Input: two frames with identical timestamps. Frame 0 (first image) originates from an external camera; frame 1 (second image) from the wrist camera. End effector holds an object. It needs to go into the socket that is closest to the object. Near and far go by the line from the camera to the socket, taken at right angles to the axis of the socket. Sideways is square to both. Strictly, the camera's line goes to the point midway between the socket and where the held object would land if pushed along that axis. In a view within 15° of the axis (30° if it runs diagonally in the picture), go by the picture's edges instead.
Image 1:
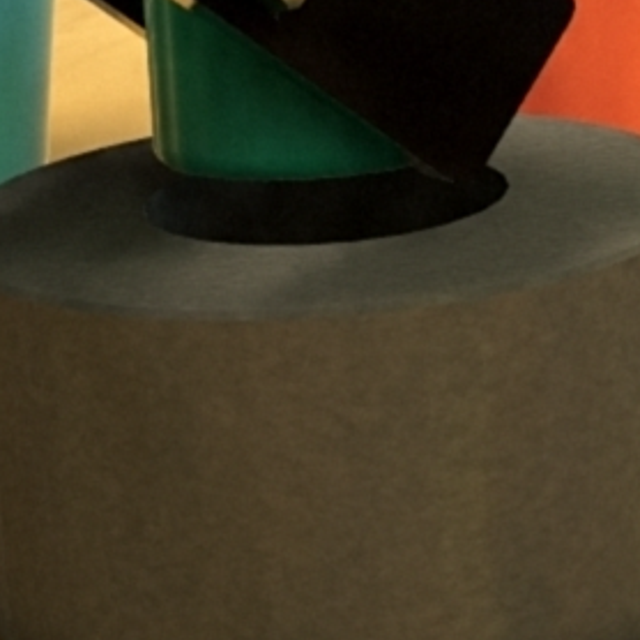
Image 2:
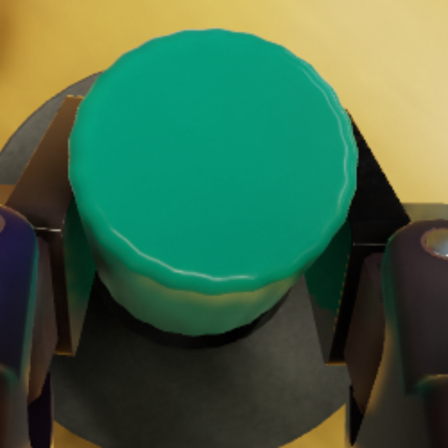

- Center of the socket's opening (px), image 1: (325, 194)
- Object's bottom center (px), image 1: (325, 149)
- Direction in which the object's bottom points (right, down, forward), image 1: [0.08, 0.99, 0.08]
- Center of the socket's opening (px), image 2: (194, 244)
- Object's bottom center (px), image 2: (196, 235)
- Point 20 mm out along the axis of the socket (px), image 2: (209, 212)
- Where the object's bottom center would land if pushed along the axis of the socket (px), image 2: (193, 242)
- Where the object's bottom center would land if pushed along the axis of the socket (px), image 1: (328, 192)

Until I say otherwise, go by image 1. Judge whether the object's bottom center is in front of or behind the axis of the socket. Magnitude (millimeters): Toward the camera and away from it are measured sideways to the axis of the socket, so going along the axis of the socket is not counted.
0.3 mm behind

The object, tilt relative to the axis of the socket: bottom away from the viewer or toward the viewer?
Toward
